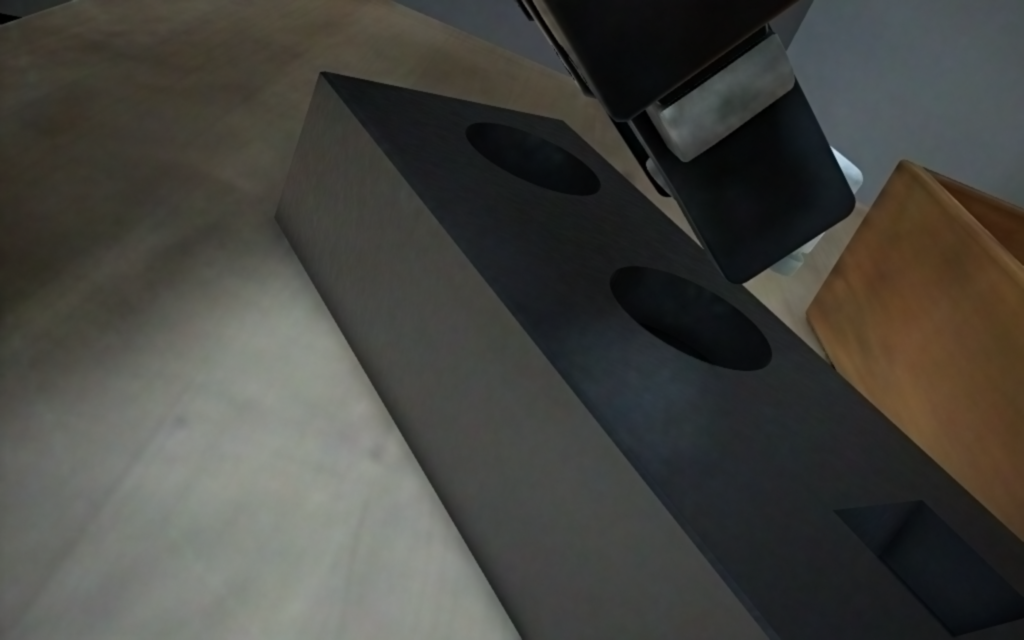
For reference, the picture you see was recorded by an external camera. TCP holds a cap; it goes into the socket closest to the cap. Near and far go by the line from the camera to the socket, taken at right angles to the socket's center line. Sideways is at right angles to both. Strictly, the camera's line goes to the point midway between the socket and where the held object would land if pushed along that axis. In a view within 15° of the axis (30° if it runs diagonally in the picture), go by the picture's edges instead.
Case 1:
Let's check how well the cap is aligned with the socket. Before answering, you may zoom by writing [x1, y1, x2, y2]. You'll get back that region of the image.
[540, 120, 900, 480]
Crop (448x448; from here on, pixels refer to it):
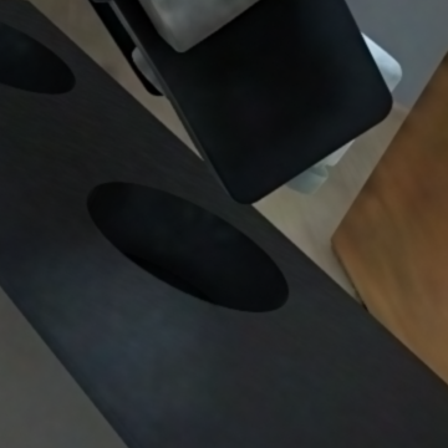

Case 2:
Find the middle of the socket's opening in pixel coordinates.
(187, 243)

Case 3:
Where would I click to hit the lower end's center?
(221, 123)

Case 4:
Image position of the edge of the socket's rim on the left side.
(90, 190)

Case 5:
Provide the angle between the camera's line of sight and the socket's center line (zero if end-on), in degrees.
68

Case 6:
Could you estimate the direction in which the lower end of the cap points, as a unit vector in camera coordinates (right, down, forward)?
[-0.57, 0.75, 0.33]

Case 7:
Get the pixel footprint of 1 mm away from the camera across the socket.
2.7

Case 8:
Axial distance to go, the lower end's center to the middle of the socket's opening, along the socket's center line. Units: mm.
19 mm

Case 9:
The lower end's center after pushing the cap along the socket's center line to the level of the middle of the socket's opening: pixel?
(159, 237)

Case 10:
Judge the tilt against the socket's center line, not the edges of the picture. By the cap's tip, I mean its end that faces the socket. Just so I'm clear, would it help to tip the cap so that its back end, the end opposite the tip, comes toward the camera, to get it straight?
Yes

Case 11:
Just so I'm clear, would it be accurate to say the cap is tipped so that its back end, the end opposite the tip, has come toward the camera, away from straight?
No

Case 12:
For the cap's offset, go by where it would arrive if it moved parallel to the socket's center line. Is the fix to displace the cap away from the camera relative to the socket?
Yes

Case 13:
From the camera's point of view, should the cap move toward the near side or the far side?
Toward the far side.

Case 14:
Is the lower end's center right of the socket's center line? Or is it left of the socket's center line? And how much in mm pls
4 mm left

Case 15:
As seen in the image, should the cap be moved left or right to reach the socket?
Right

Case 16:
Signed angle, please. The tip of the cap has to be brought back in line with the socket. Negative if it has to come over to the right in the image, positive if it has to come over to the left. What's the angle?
-10°
